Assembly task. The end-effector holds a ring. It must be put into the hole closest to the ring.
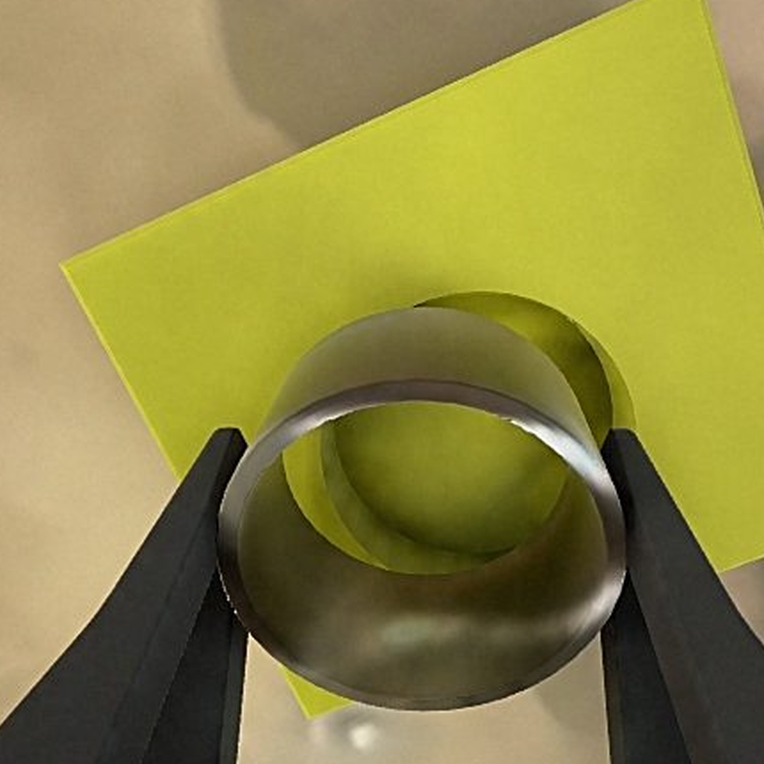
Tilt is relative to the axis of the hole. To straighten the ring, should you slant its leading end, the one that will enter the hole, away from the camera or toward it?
away
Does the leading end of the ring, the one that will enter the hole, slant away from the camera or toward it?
toward
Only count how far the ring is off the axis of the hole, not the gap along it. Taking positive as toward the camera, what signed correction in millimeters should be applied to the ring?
-1.5 mm
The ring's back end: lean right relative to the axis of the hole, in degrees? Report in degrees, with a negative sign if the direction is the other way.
-2
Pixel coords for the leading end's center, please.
[425, 461]
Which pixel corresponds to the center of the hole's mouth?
[478, 452]
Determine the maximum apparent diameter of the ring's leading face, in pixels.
321 px
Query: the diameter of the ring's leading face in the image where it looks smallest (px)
279 px
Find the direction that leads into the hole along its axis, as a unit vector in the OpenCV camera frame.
[0.01, -0.27, 0.96]
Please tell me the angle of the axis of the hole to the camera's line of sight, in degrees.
18°
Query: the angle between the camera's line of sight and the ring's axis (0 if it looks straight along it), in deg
30°
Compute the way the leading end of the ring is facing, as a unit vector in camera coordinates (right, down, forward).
[0.02, -0.45, 0.89]
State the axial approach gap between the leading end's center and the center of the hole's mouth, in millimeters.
7.4 mm
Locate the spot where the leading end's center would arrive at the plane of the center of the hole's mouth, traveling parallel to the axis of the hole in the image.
[425, 448]
